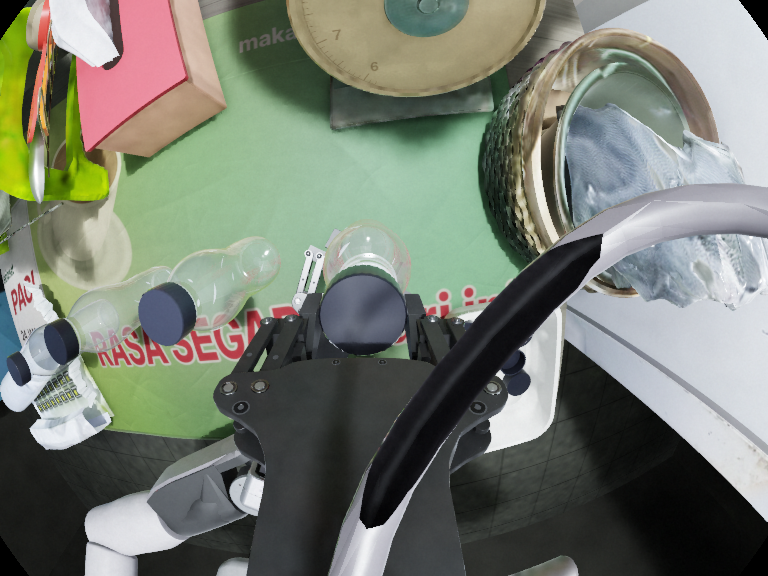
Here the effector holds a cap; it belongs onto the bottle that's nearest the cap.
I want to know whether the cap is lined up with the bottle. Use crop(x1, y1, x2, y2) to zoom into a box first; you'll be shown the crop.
crop(310, 220, 450, 360)
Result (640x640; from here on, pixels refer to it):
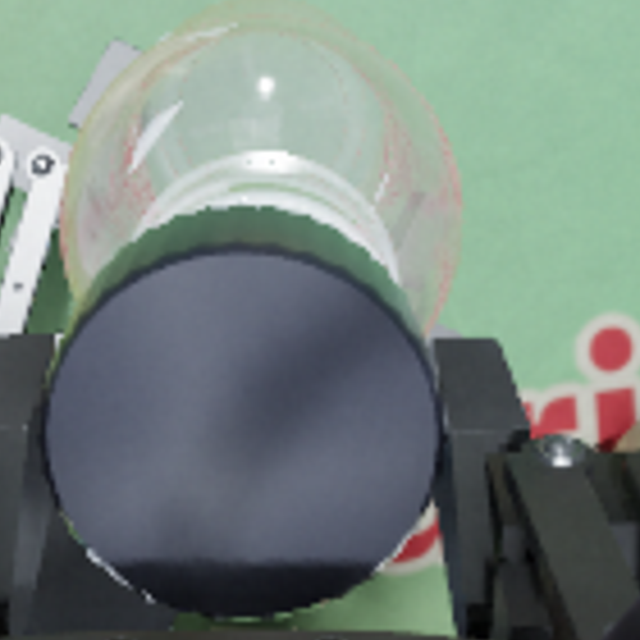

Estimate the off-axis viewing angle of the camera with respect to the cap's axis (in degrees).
19°

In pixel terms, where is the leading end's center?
[244, 385]

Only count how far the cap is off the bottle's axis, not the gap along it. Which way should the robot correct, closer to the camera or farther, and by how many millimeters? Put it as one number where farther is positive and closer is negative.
-1.8 mm

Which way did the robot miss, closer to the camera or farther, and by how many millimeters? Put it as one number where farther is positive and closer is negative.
+1.8 mm

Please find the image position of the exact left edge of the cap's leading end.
[60, 381]

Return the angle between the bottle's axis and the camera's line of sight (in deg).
16°

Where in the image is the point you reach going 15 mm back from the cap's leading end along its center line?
[242, 434]

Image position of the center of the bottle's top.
[260, 330]

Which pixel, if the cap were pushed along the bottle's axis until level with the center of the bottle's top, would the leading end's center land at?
[245, 345]

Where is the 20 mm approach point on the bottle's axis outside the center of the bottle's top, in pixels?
[261, 381]

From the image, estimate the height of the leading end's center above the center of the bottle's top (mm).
15.7 mm

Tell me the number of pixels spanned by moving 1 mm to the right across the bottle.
8.4

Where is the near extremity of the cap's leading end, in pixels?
[247, 203]

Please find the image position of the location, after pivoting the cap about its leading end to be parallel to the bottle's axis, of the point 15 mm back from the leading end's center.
[242, 431]

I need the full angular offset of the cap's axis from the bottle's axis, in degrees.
1°
